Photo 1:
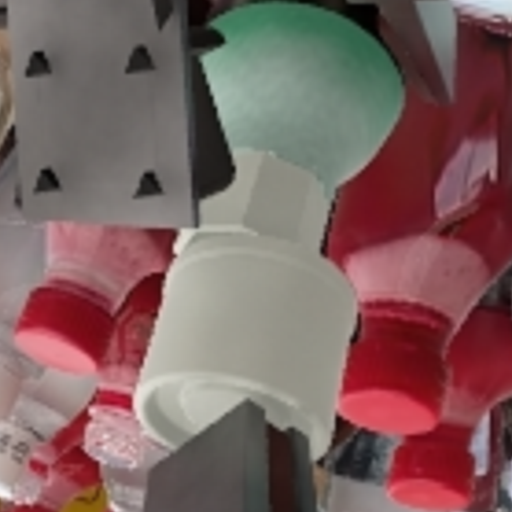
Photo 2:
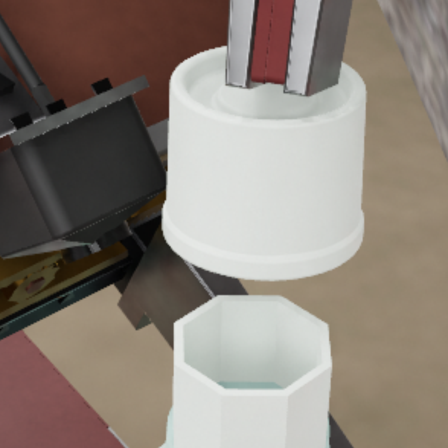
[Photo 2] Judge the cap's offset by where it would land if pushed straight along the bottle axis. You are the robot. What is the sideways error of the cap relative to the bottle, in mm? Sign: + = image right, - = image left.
+0.9 mm
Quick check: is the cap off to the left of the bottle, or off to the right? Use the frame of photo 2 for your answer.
It's off to the right.
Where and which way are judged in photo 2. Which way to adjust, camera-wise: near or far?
Near.
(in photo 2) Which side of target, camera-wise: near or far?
Far.
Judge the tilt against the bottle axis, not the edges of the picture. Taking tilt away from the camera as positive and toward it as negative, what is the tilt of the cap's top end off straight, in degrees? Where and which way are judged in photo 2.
+8°
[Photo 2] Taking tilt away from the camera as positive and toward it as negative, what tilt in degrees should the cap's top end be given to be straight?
-8°
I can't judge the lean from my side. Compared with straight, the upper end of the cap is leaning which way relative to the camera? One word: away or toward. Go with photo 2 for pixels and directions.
away
